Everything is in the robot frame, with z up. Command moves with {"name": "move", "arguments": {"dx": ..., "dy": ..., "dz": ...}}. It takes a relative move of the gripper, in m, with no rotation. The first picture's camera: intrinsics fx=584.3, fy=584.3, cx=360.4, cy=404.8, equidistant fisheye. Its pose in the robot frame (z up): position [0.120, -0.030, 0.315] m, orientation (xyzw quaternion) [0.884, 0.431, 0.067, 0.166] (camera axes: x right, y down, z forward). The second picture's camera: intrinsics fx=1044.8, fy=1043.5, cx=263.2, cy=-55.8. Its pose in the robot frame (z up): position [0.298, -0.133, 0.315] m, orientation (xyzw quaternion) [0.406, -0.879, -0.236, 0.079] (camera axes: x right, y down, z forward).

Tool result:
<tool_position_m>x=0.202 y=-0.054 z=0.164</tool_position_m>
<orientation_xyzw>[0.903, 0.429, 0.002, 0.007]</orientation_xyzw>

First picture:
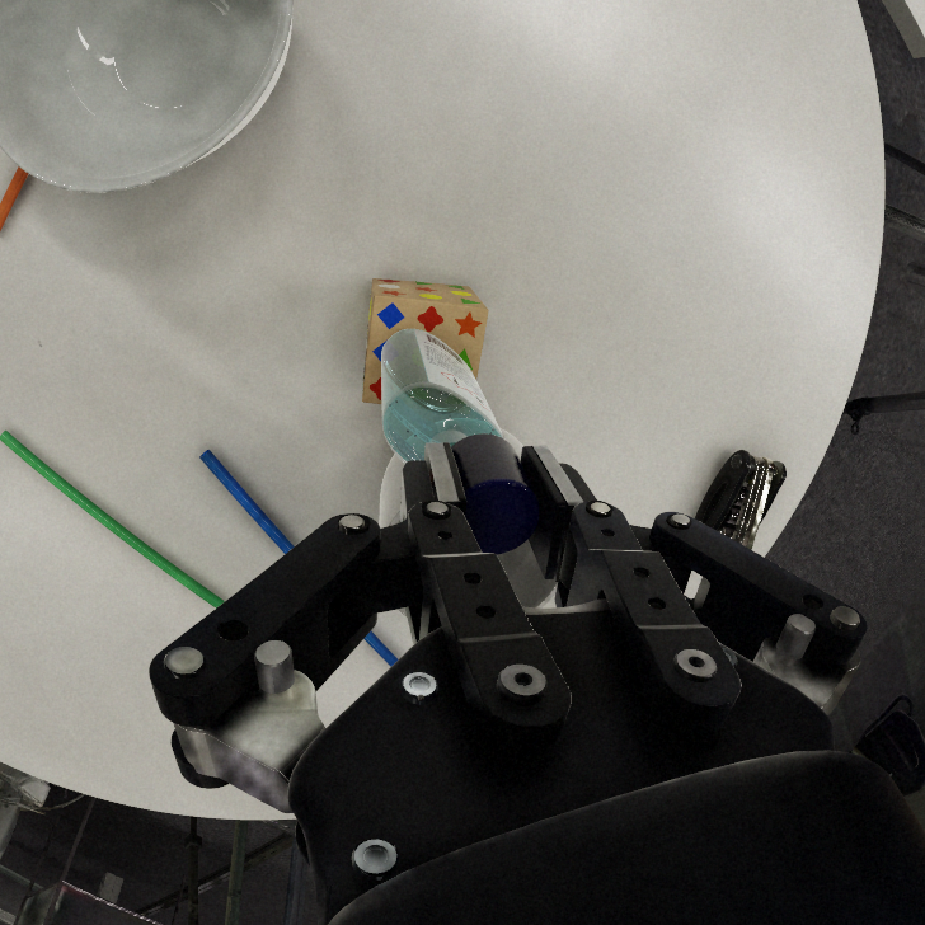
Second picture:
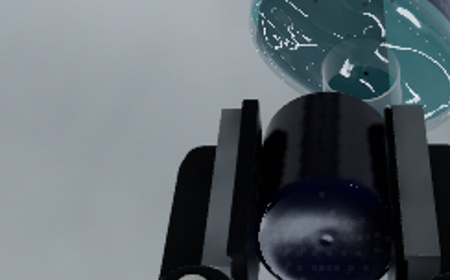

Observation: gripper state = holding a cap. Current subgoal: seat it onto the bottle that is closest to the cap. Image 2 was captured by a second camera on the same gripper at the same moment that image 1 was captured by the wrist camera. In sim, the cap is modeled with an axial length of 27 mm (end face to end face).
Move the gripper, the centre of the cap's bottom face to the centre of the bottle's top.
{"name": "move", "arguments": {"dx": -0.001, "dy": -0.007, "dz": -0.019}}
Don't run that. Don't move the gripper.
{"name": "move", "arguments": {"dx": 0.000, "dy": 0.000, "dz": 0.000}}
